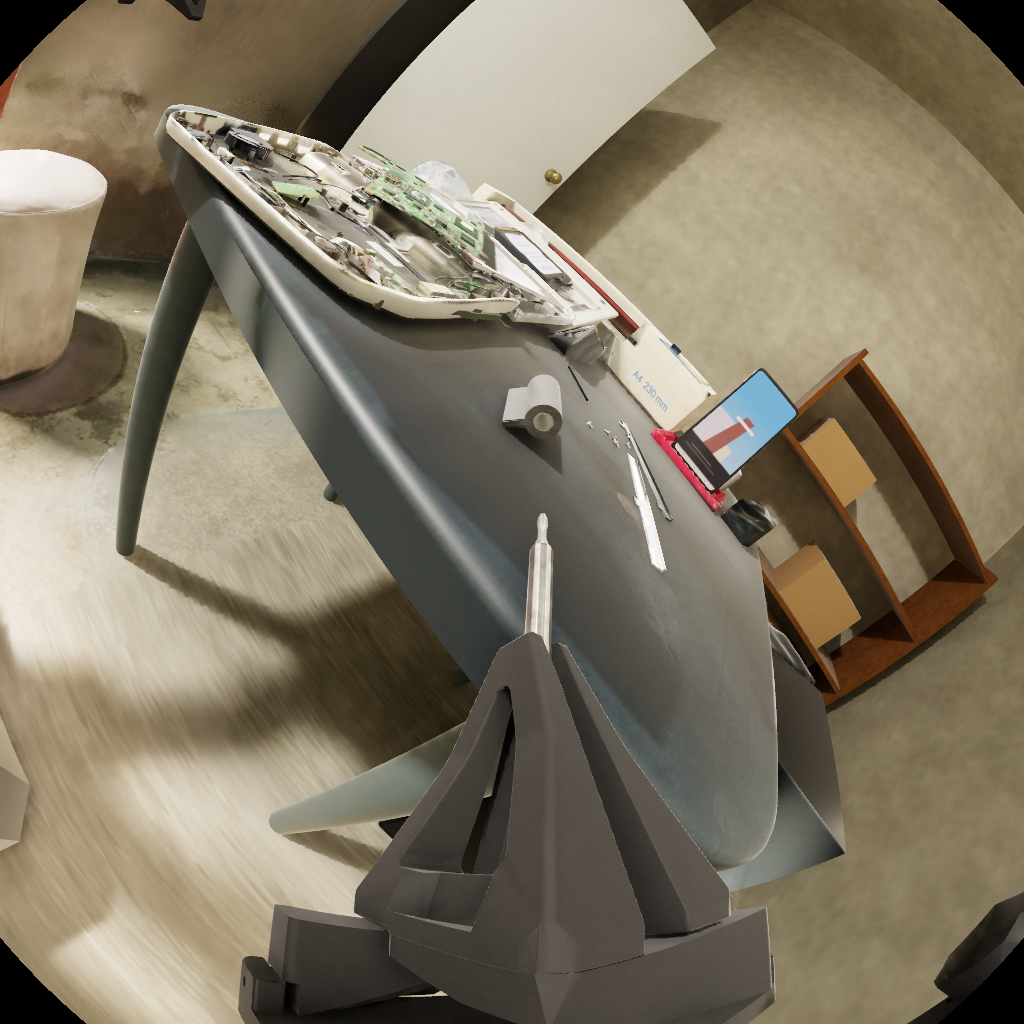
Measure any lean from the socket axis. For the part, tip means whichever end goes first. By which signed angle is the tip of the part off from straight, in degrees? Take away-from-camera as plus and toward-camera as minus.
-12°

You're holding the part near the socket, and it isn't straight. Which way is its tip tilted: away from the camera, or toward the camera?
toward

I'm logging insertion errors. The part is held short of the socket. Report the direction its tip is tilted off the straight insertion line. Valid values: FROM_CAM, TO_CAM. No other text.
TO_CAM

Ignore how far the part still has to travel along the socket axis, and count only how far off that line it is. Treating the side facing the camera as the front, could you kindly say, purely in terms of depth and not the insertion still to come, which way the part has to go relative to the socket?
Toward the back

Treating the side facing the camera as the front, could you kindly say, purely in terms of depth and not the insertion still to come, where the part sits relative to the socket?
In front of it

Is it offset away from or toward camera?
Toward
